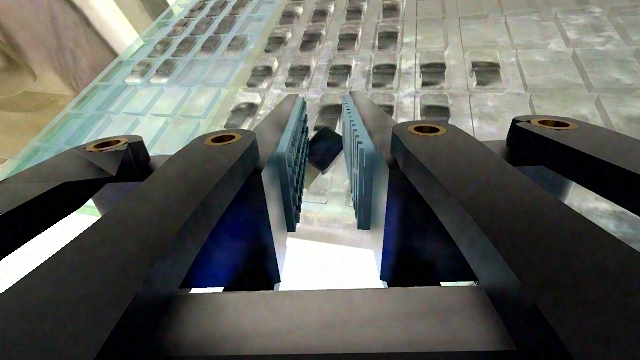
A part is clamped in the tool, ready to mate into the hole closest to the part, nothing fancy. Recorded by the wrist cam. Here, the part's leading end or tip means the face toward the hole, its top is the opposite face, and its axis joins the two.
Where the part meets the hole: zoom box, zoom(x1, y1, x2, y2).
zoom(250, 100, 370, 220)
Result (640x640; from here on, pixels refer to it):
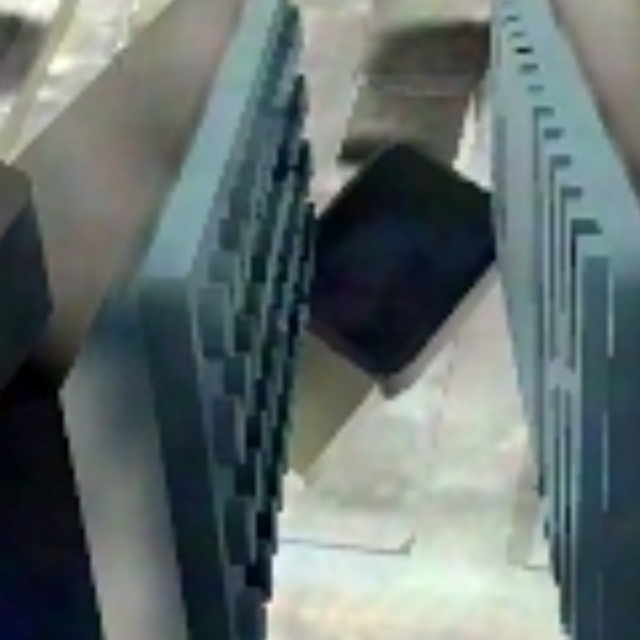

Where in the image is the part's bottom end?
(359, 328)

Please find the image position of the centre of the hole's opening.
(342, 370)

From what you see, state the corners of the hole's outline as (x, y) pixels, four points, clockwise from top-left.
(284, 219), (480, 229), (412, 551), (190, 526)

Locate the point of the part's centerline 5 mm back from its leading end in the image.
(355, 304)

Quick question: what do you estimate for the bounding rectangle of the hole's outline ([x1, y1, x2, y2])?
[190, 219, 480, 551]

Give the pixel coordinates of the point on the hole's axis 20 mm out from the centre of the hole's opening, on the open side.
(297, 224)

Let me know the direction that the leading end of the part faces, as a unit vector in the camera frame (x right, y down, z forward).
[0.06, 0.32, 0.95]

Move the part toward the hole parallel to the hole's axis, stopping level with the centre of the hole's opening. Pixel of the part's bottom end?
(371, 368)

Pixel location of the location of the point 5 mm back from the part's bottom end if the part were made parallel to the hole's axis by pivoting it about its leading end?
(349, 292)

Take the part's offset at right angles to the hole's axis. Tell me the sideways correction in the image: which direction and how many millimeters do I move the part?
Left, 2.5 mm

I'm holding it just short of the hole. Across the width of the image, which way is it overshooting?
To the right.

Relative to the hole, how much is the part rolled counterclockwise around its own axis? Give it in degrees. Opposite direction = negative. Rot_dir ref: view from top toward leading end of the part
-28

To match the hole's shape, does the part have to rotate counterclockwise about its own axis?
yes

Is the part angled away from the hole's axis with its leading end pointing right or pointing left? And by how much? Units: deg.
left, 2 degrees

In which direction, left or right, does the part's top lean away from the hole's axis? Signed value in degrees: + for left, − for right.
-2

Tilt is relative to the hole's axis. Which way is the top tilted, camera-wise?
Toward the camera.

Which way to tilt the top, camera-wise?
Away from the camera.
